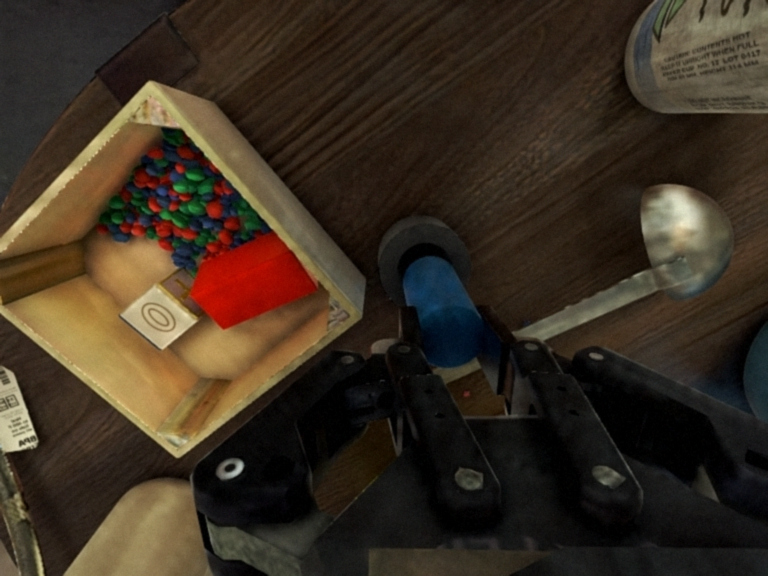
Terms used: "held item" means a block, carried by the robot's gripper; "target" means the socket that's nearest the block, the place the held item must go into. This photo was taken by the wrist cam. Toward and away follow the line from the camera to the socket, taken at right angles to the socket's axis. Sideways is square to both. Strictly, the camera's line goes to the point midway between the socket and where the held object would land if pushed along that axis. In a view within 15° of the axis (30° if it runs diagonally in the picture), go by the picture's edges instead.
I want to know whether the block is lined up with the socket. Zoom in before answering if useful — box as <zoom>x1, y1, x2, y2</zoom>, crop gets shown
<zoom>330, 190, 510, 370</zoom>
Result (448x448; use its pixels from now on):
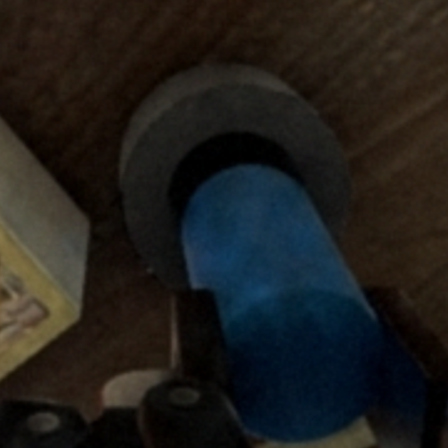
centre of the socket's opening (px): [235, 200]
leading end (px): [247, 226]
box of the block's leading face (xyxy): [181, 163, 313, 286]
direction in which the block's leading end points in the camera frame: [-0.03, -0.40, 0.92]
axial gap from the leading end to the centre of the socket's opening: 1.6 mm
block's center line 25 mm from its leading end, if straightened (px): [263, 265]
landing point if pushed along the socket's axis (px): [246, 224]
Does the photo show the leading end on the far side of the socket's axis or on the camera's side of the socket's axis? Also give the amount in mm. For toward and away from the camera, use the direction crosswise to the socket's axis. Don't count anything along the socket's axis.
6.2 mm to the far side
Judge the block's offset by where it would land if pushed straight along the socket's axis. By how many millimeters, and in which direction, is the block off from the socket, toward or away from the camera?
6.2 mm away from the camera
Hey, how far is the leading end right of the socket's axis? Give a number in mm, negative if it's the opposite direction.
+0.1
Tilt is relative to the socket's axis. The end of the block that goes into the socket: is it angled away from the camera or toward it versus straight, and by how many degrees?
Toward the camera, 5.0°
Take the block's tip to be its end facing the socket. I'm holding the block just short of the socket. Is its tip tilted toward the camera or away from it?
Toward the camera.
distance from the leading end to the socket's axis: 6.2 mm
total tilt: 5.1°
